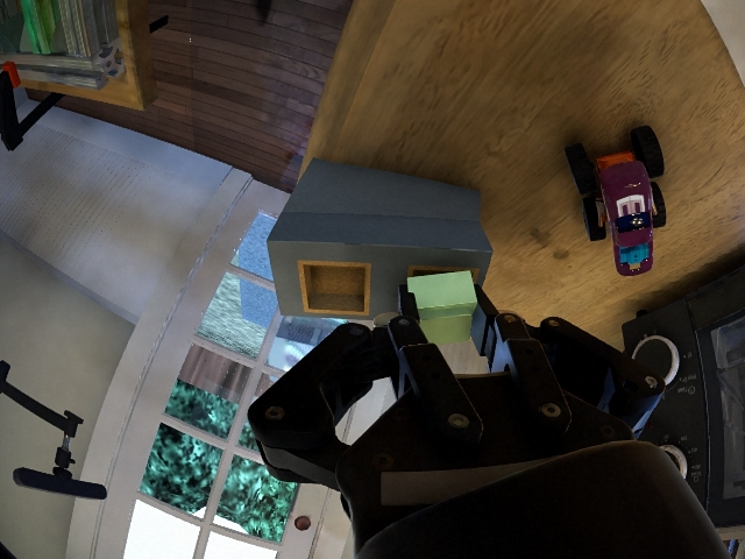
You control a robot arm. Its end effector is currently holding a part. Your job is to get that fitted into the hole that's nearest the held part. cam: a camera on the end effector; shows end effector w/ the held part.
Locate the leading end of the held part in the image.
(439, 292)
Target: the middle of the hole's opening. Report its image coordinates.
(439, 294)
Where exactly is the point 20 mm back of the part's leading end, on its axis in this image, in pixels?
(444, 325)
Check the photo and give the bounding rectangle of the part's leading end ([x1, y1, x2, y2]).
[406, 270, 470, 312]
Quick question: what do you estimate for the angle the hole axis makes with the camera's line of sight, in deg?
43°
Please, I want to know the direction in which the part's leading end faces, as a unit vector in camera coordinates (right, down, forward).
[0.01, -0.77, 0.64]
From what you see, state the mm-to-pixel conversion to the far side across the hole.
1.3
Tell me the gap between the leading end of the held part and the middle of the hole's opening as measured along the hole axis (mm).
4.3 mm
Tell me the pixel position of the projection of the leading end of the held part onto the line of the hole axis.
(440, 299)
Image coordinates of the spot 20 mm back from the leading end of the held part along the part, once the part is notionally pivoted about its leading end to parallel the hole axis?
(444, 320)
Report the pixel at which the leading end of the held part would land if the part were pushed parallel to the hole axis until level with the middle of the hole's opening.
(438, 287)
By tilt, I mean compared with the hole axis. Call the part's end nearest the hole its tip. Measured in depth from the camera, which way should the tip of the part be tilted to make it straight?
Away from the camera
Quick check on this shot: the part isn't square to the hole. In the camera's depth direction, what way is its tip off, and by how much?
Toward the camera, 11°
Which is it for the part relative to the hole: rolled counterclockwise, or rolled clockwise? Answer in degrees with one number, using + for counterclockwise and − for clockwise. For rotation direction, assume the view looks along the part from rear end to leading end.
+12
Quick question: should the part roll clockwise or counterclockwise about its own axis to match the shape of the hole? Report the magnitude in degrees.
Clockwise, 12°
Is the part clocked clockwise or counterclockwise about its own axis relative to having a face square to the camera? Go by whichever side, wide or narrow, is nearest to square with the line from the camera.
Clockwise
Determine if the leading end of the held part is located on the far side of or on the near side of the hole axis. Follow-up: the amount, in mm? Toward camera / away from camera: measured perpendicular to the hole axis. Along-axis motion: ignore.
Near side, 4.8 mm
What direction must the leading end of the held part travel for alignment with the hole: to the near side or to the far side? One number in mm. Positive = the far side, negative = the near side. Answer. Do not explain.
+4.8
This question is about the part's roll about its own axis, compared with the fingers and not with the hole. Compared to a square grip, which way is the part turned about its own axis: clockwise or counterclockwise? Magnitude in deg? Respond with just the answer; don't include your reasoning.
Counterclockwise, 9°
